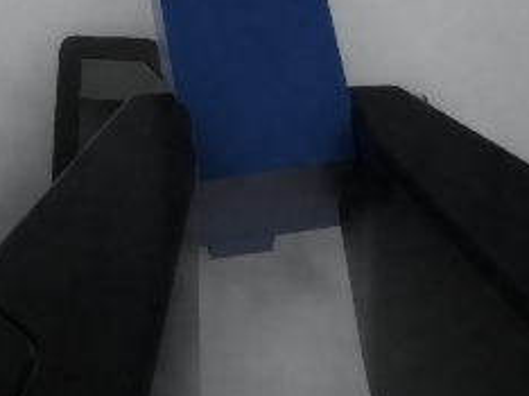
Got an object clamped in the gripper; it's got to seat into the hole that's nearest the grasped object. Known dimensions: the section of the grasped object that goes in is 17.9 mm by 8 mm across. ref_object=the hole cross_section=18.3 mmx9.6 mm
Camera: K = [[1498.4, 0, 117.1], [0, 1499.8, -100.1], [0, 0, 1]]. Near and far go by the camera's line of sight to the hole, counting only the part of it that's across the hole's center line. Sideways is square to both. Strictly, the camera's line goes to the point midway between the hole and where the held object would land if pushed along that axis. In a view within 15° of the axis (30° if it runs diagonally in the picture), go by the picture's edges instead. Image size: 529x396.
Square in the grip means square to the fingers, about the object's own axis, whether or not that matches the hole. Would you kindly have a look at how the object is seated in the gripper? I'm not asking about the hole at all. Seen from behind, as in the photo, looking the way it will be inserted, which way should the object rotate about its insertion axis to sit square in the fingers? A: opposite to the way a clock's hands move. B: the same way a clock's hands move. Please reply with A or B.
B
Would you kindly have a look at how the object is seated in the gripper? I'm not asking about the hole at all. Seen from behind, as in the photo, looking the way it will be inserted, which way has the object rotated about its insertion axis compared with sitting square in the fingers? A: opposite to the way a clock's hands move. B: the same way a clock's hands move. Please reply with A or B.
A
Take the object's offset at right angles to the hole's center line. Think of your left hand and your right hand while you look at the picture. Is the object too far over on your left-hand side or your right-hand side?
It's too far over on the right-hand side.
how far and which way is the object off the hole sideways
9.4 mm right
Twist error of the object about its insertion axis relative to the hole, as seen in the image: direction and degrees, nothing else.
counterclockwise 8.1°
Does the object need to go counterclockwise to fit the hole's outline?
No
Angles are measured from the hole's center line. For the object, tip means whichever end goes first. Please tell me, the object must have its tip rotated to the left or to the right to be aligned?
To the left.
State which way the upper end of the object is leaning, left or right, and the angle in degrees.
Left, 6.8 degrees
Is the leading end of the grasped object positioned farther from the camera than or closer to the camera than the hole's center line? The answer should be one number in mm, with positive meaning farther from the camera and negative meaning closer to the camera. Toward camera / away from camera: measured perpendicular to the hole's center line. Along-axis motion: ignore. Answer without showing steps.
-1.2
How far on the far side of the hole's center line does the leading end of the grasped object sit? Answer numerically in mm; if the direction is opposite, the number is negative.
-1.2
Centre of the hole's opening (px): [128, 148]
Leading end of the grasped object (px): [238, 152]
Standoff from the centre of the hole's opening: 13.3 mm
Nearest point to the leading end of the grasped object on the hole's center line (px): [142, 100]
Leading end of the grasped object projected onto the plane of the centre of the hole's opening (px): [216, 197]
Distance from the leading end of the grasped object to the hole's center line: 9.5 mm
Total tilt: 7.3 degrees
